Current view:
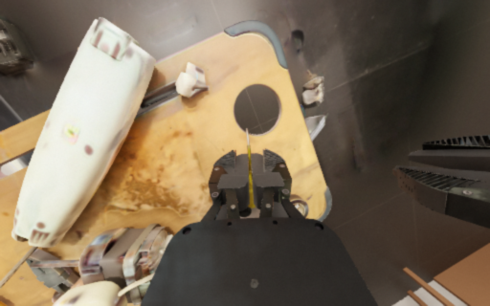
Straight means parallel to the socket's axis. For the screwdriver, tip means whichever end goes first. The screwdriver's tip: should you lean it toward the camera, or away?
away

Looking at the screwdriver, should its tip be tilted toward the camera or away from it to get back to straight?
away

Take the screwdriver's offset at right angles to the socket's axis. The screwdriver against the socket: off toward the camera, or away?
away

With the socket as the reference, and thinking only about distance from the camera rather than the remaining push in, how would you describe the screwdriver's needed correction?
Closer to the camera

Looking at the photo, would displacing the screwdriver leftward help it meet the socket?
Yes
